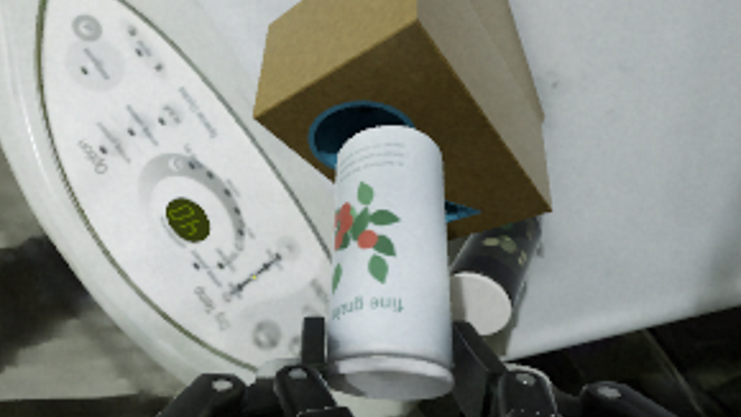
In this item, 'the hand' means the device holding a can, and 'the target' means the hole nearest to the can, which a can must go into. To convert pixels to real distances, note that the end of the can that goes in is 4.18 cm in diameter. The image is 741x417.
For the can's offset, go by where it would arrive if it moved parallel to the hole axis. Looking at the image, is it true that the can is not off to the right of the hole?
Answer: No
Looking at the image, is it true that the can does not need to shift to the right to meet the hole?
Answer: Yes
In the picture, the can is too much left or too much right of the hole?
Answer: Too much right
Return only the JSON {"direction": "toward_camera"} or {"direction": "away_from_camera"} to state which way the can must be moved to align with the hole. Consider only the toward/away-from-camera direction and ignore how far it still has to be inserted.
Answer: {"direction": "away_from_camera"}
